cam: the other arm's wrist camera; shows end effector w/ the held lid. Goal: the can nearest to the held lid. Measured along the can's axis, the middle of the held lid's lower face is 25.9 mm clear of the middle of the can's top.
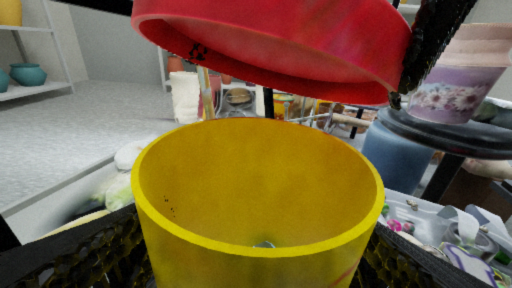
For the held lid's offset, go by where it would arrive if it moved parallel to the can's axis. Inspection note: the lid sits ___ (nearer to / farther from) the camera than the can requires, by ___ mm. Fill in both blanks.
Farther from, 14.3 mm
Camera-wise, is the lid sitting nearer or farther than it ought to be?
farther
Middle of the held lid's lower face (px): (265, 75)
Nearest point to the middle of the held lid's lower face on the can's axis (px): (265, 80)
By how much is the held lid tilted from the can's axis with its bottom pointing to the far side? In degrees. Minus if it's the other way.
-15.5
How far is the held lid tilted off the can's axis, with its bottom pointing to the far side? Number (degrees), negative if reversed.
-15.5
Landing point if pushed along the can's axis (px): (259, 137)
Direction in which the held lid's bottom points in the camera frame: [-0.26, 0.95, 0.18]
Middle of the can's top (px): (259, 152)
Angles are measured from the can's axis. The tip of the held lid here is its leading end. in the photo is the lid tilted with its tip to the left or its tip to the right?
left
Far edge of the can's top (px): (262, 117)
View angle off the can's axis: 61.7°
